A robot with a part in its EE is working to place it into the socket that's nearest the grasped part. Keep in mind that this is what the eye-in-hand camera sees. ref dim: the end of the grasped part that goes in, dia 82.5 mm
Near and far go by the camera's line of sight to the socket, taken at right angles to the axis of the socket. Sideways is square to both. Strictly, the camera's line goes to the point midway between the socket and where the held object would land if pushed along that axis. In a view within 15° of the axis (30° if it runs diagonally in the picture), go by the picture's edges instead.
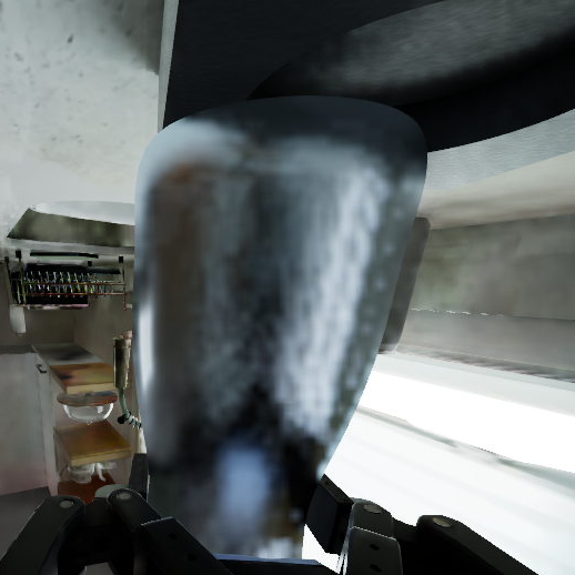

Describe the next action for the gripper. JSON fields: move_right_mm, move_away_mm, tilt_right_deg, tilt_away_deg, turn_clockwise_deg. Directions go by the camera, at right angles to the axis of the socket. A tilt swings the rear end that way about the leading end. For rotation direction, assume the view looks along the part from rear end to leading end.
{"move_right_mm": 32.1, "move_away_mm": -2.1, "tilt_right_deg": 1, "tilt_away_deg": -1, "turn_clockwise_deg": 0}
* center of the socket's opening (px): [403, 109]
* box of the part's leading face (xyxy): [148, 90, 423, 179]
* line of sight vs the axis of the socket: 72°
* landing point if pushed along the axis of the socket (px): [274, 128]
